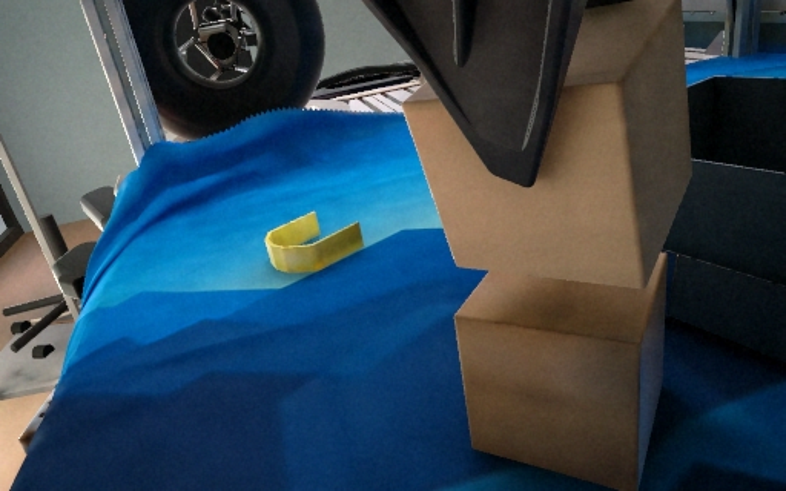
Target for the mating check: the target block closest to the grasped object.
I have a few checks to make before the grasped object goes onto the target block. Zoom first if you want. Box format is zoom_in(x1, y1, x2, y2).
zoom_in(386, 50, 786, 450)
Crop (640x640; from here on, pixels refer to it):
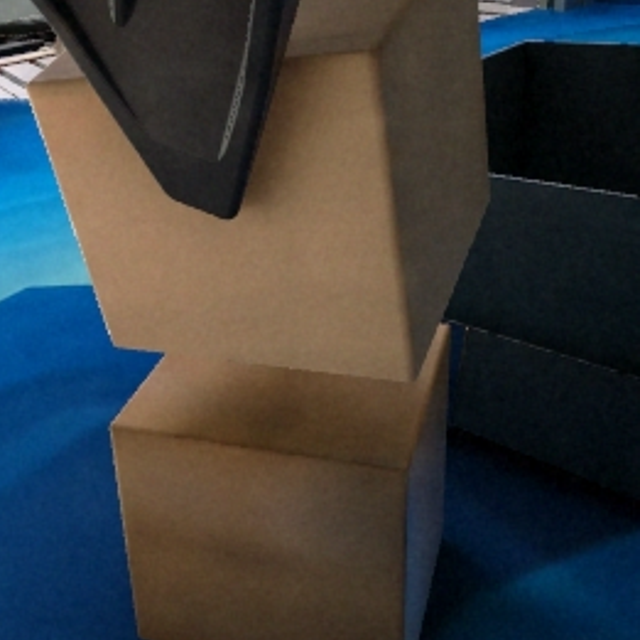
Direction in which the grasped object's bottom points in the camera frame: [0.32, 0.79, 0.51]
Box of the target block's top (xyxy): [106, 302, 452, 474]
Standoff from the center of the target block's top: 22.9 mm
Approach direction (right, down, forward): [0.16, 0.90, 0.41]
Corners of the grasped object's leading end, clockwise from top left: (222, 198), (491, 199), (416, 386), (111, 349)
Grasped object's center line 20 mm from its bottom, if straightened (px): (298, 181)
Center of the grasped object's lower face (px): (301, 274)
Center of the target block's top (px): (285, 372)
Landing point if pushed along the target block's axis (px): (304, 370)
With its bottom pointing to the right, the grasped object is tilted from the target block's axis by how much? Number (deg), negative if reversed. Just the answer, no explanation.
7
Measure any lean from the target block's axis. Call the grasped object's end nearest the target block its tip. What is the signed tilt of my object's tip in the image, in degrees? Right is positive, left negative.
7°
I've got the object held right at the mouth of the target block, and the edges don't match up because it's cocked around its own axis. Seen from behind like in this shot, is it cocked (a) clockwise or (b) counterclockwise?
a
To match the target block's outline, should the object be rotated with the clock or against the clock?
against
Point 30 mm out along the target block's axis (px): (280, 244)
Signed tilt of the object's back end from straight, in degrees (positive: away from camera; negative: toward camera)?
-10°
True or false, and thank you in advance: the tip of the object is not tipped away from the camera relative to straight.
False
